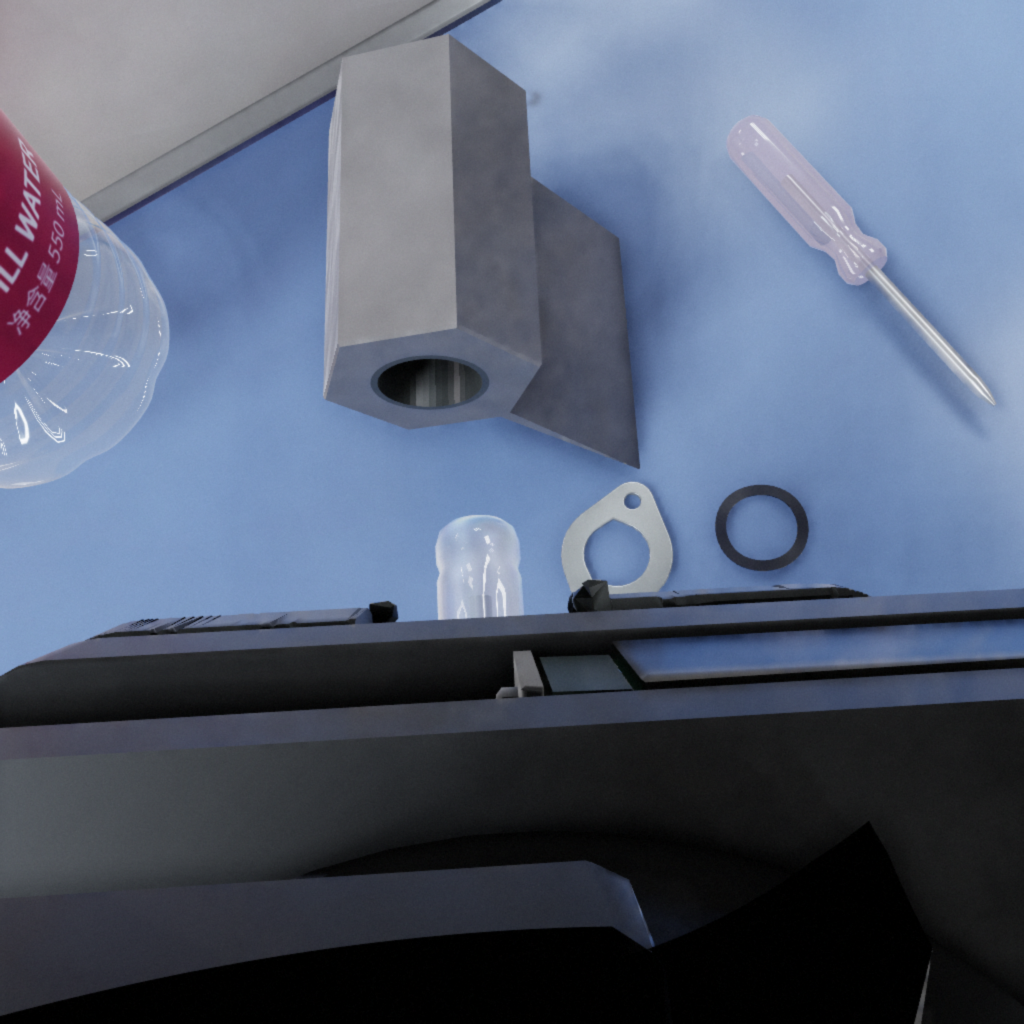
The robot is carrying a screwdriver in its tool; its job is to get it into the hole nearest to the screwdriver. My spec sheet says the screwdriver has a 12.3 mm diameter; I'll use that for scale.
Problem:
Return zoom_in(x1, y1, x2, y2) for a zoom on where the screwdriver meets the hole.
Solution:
zoom_in(230, 290, 680, 740)
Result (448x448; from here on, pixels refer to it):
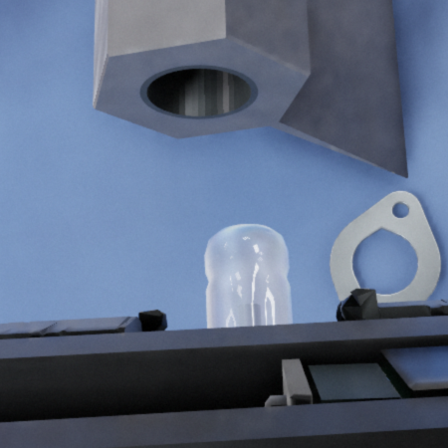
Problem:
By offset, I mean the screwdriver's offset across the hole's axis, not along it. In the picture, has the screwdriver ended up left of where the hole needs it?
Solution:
No
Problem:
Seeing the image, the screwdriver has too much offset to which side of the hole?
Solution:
The right
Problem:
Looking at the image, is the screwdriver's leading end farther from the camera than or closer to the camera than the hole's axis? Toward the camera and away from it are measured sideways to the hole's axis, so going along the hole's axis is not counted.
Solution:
Closer
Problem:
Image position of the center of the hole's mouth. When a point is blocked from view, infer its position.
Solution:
(199,93)
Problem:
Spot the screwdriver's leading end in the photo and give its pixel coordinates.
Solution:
(245,228)
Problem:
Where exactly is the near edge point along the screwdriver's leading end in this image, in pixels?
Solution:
(245,216)
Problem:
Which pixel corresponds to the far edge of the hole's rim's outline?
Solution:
(200,116)
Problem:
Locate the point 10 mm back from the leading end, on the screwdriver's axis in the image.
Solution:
(248,293)
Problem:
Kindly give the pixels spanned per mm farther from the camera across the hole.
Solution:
2.8
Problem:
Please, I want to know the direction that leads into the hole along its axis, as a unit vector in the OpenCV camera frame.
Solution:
[-0.04, -0.94, 0.34]
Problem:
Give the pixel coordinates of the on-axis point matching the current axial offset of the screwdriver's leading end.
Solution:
(201,245)
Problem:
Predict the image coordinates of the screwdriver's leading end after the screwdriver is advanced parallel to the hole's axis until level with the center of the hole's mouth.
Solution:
(240,71)
